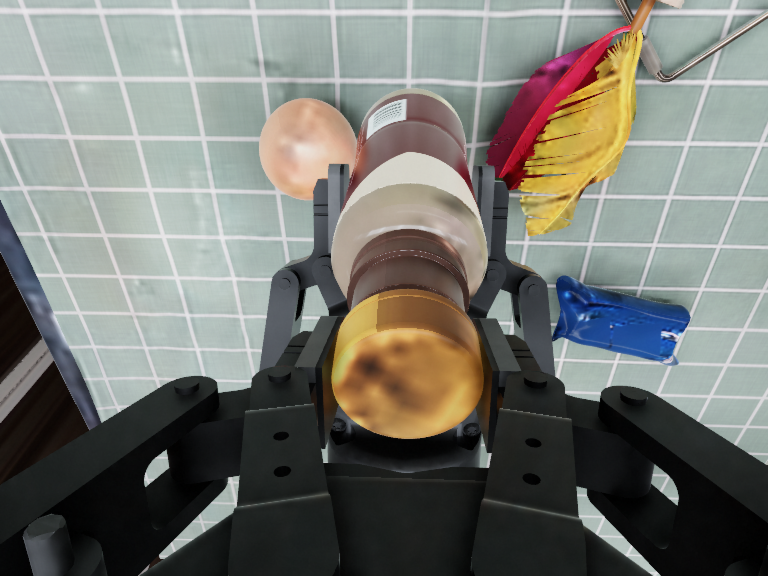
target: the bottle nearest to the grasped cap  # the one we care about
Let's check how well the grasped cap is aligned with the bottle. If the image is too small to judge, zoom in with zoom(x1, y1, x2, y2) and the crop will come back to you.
zoom(300, 210, 520, 430)
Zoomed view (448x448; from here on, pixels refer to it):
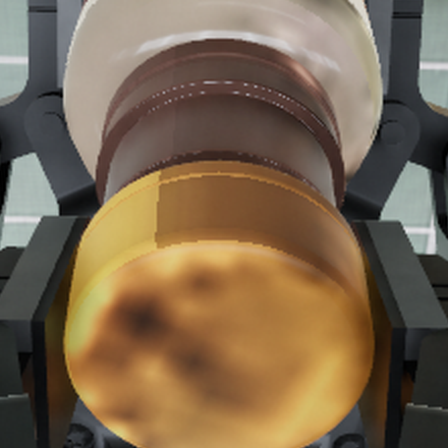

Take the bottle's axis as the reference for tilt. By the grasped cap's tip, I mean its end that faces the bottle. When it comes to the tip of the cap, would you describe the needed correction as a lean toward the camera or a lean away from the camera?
Toward
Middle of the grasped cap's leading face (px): [218, 281]
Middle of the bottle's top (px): [218, 250]
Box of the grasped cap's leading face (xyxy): [75, 160, 363, 385]
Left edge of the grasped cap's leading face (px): [75, 279]
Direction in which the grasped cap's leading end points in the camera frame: [0.04, -0.53, 0.85]
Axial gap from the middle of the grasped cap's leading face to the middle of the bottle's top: 0.0061 m
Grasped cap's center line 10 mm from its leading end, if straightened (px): [218, 332]
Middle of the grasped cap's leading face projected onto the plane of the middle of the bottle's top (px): [218, 252]
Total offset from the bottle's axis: 0.0004 m
